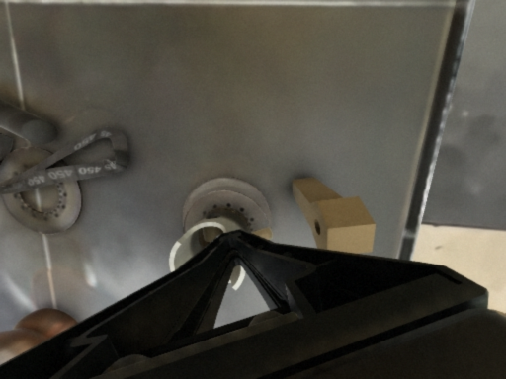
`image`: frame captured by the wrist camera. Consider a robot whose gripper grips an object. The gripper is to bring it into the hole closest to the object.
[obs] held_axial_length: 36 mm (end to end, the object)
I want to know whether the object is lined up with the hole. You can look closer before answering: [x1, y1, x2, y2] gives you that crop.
[240, 180, 340, 280]
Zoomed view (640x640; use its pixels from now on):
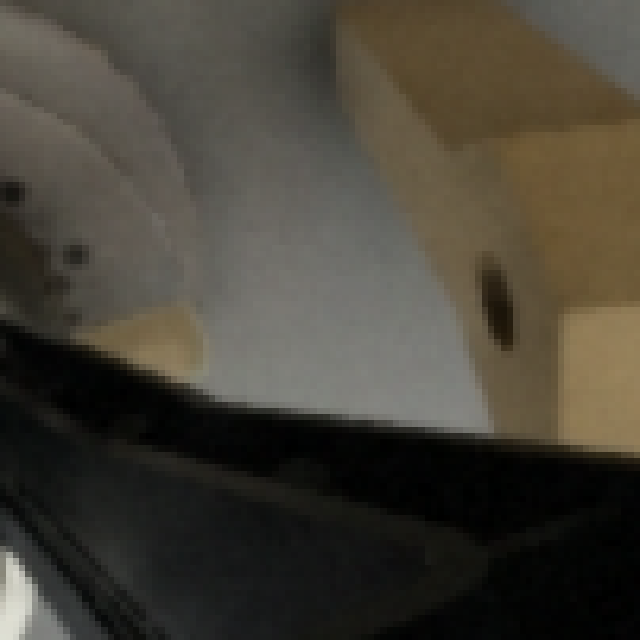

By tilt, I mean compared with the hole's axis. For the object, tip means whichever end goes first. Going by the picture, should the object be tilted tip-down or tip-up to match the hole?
tip-down

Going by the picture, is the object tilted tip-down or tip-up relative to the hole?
tip-up

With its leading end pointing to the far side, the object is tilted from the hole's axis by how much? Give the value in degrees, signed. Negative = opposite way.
14

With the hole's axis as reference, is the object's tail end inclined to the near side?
Yes

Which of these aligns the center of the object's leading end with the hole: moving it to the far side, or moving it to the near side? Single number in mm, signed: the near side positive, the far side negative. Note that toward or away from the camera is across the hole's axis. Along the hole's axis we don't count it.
0
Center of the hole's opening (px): (495, 299)
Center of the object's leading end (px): (197, 338)
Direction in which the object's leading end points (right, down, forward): [0.95, -0.24, 0.21]
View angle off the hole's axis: 74°
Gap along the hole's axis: 28 mm
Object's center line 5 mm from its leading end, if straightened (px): (143, 343)
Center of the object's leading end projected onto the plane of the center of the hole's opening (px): (498, 307)
